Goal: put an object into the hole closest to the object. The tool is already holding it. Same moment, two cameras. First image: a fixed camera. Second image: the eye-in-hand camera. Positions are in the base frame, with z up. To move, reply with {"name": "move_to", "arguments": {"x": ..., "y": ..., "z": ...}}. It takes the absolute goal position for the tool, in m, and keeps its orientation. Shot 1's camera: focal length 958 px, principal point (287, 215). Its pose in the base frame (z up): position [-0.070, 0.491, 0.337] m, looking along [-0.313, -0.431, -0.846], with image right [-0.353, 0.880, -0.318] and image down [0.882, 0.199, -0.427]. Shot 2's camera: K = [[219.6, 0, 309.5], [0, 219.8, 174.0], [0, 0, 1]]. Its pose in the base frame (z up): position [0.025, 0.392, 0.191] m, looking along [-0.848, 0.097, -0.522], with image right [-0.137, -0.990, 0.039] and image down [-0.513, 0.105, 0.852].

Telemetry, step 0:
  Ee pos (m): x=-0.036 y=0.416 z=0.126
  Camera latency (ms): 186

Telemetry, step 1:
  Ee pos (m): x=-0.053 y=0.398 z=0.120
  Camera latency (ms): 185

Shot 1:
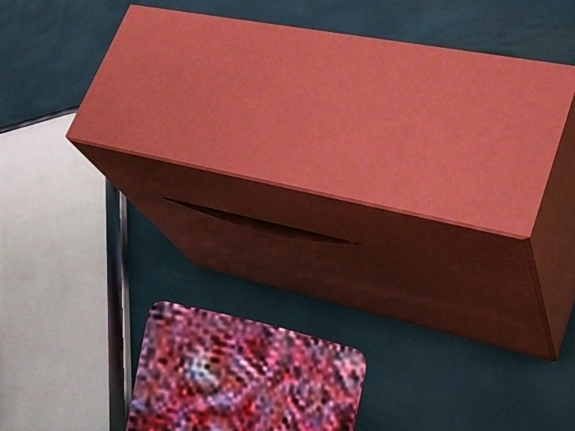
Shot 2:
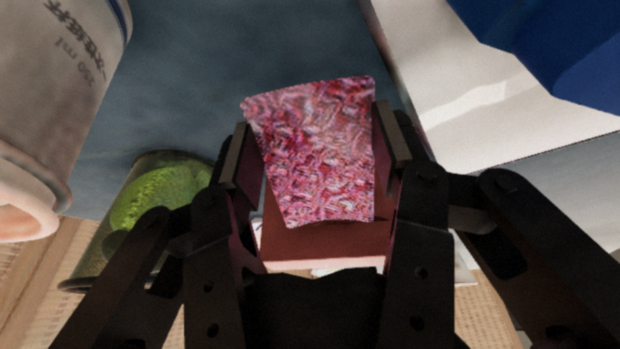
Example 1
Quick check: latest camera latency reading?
185 ms

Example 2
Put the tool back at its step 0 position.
{"name": "move_to", "arguments": {"x": -0.036, "y": 0.416, "z": 0.126}}

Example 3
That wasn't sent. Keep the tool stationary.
{"name": "move_to", "arguments": {"x": -0.053, "y": 0.398, "z": 0.120}}
